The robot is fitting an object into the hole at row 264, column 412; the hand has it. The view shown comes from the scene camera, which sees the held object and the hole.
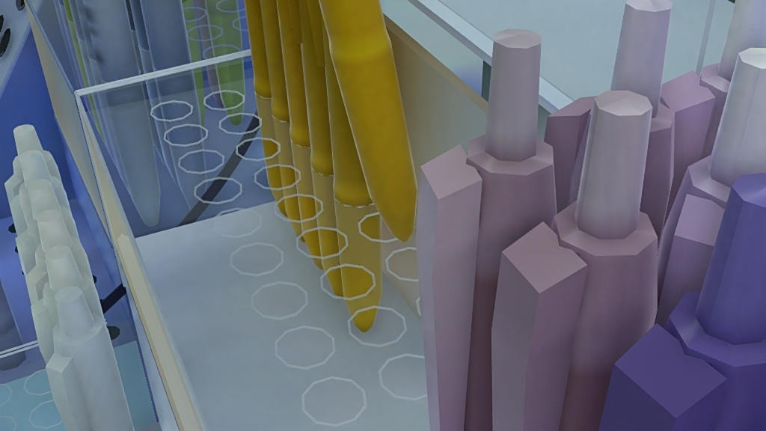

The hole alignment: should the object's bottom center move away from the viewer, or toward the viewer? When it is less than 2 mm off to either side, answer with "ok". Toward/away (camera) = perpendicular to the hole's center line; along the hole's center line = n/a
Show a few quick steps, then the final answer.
Bottom at [404, 239], hole at [412, 264]
Gap along the axis ≈ 2.7 mm
Pushed straight in, it lands at [404, 248]
Its miss has a component of 16.0 px away from the viewer
Scale that way ≈ 2.63 px/mm
Offset = 16.0 / 2.63 = 6.1 mm
Answer: toward
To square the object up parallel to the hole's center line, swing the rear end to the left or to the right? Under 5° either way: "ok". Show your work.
Bottom at [404, 239]
50 mm back along its center line: [359, 50]
If it were straight, that would be at [402, 45]
The difference has a component of 43.7 px to the left
At about 4.86 px/mm, that's 43.7 / 4.86 = 9.0 mm
Its rear end leans asin(9.0 / 50) = 10° that way, so its bottom points to the right
Answer: right
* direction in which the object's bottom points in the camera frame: [0.20, 0.79, 0.57]
